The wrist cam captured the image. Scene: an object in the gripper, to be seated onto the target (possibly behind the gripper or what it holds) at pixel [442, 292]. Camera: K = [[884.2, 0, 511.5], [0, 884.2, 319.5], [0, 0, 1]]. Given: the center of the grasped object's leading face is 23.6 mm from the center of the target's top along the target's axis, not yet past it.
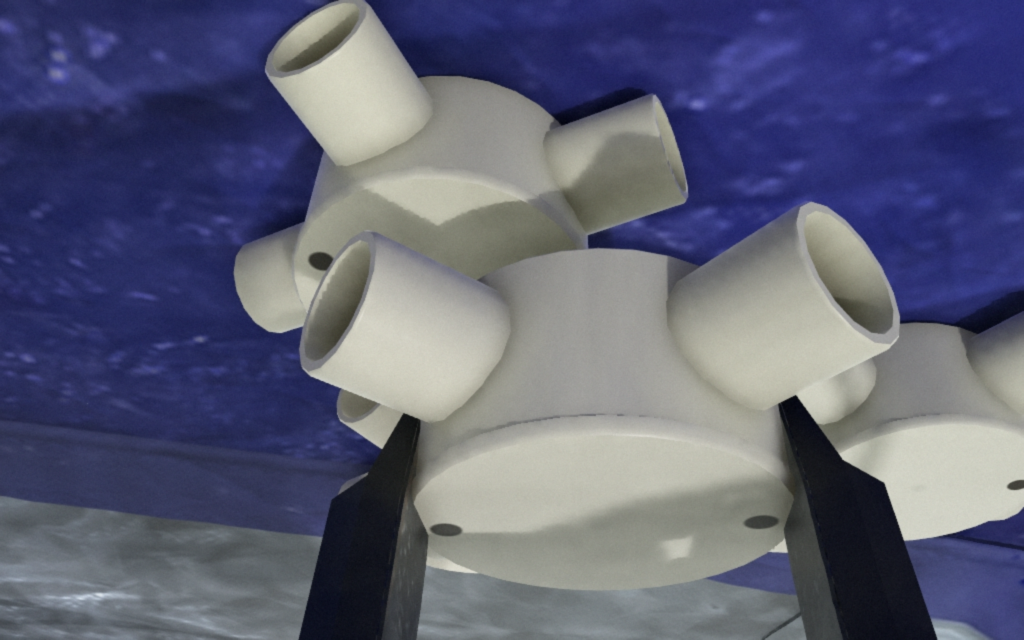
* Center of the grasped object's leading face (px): (594, 351)
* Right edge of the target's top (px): (593, 297)
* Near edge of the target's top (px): (436, 174)
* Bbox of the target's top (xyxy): [290, 176, 592, 382]
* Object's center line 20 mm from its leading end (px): (597, 442)
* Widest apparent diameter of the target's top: 302 px
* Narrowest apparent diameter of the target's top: 205 px
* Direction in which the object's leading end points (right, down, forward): [0.03, -0.81, 0.59]
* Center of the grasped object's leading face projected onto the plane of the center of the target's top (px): (590, 264)
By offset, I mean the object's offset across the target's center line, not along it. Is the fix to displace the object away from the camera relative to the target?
Yes
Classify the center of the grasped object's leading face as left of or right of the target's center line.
Right
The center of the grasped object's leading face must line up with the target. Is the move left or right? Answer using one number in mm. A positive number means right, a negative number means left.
-31.9
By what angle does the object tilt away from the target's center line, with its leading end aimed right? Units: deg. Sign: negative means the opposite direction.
0
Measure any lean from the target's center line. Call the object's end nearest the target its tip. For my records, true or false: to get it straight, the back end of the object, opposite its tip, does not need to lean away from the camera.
True
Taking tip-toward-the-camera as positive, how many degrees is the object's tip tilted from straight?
5 degrees
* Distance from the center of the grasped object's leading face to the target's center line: 33.5 mm
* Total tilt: 5°
